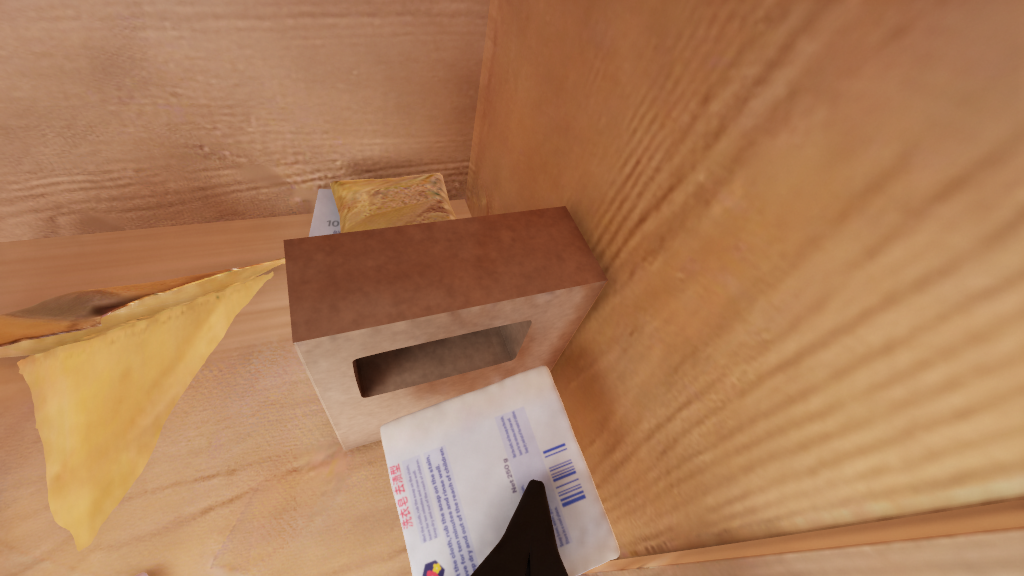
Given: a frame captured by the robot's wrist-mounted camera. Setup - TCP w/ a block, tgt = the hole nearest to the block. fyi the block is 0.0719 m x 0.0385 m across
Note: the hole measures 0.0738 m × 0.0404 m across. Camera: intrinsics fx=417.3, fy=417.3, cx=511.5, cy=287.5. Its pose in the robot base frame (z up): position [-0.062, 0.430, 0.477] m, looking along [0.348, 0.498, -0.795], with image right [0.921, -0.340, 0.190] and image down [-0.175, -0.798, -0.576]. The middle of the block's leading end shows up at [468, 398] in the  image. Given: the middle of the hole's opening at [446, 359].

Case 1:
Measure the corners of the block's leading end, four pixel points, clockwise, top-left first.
[377, 423], [543, 360], [540, 377], [402, 430]
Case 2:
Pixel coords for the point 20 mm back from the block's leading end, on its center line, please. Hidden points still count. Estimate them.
[482, 443]
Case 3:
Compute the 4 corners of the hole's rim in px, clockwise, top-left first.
[350, 359], [533, 318], [515, 360], [361, 399]
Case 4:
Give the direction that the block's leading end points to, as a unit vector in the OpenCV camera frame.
[-0.35, -0.86, 0.37]
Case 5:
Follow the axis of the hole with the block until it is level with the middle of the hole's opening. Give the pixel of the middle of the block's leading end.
[458, 366]
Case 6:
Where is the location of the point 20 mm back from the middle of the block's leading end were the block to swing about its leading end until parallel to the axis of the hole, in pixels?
[481, 442]
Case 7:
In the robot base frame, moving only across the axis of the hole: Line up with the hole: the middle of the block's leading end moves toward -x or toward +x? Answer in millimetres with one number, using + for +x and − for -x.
-6.3
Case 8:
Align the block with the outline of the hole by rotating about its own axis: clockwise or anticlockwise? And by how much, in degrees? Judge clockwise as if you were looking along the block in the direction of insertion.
16 deg clockwise
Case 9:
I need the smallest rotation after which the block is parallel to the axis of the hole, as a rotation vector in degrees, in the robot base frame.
[-8, 0, -2]
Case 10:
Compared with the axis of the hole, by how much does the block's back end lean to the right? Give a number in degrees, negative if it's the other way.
1
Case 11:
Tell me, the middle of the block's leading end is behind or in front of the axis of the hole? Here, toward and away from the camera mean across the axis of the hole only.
Behind
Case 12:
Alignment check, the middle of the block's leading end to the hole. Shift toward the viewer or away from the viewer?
Toward
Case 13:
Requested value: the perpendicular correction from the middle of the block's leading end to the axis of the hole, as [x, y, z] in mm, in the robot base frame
[-6.3, 0.0, 10.0]
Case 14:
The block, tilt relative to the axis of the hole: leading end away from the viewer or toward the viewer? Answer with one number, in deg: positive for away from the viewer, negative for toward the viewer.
-8
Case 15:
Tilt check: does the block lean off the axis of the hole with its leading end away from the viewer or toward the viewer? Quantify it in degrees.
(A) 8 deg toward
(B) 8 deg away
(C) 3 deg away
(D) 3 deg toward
A
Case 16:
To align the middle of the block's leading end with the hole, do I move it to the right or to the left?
Left
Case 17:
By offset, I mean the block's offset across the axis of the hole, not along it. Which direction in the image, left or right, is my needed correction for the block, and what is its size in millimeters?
Left, 4.3 mm
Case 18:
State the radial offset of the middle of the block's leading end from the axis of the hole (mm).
11.9
